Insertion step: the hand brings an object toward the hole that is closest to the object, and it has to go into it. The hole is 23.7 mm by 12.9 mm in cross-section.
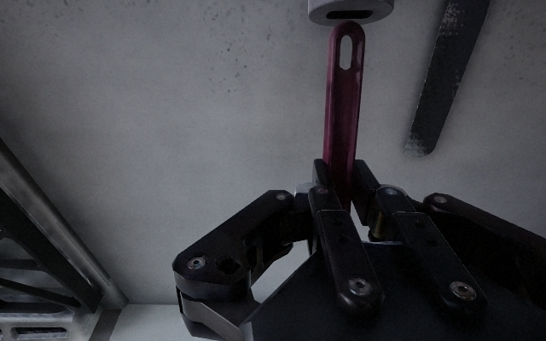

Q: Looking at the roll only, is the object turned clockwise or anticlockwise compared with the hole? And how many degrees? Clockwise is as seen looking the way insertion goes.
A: 10° clockwise

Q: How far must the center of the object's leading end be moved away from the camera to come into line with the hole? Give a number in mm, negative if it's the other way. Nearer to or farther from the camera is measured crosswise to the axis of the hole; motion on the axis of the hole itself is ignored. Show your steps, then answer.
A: Leading end at [347, 20], hole at [349, 14]
Gap along the axis ≈ 2.3 mm
Pushed straight in, it lands at [348, 15]
Its miss has a component of 1.0 px further from the camera
Scale that way ≈ 0.63 px/mm
Offset = 1.0 / 0.63 = 1.6 mm
So: -1.6

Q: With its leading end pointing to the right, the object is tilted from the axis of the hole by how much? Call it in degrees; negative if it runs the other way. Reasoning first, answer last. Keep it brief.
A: Leading end at [347, 20]
50 mm back along its center line: [342, 117]
If it were straight, that would be at [343, 117]
The difference has a component of 1.5 px to the left
At about 1.84 px/mm, that's 1.5 / 1.84 = 0.8 mm
Its tail end leans asin(0.8 / 50) = 1° that way, so its leading end points to the right
So: 1
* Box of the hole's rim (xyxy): [326, 10, 373, 19]
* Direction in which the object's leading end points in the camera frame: [0.02, -0.98, -0.19]
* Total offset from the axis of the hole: 1.7 mm
